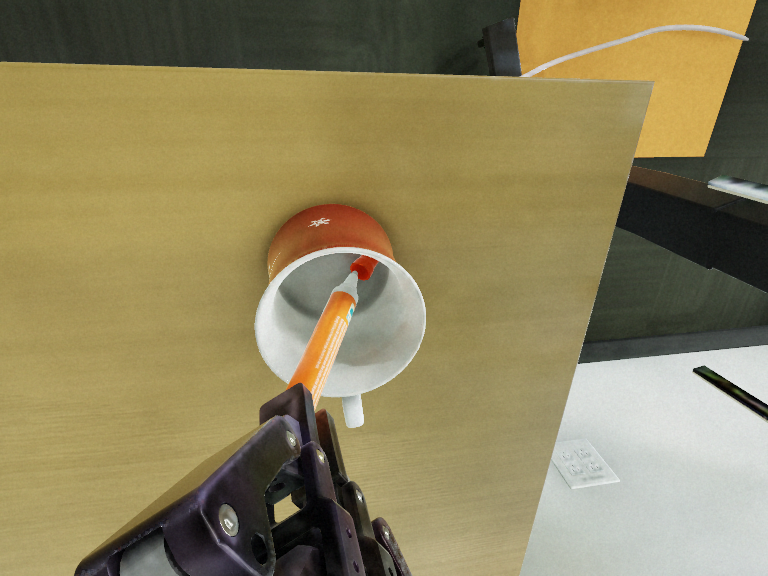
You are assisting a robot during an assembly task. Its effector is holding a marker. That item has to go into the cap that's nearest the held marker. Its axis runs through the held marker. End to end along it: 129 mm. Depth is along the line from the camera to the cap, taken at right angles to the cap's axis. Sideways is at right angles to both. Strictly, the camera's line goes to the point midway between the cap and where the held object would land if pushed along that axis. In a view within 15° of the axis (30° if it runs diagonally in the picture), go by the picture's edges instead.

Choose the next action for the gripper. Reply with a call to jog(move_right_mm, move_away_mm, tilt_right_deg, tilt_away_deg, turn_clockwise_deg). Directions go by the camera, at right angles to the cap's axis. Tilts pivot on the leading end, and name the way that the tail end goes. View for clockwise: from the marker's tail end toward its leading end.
jog(2.2, 2.7, -9, 12, 0)
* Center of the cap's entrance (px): (360, 271)
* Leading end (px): (355, 272)
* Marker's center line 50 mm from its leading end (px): (333, 324)
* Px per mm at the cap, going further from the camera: 0.9
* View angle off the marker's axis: 40°
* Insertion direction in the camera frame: [0.43, -0.64, 0.64]
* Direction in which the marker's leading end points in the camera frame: [0.20, -0.61, 0.76]
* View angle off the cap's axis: 50°
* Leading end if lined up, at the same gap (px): (356, 276)
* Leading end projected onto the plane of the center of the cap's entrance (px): (359, 267)
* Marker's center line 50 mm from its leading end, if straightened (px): (314, 325)
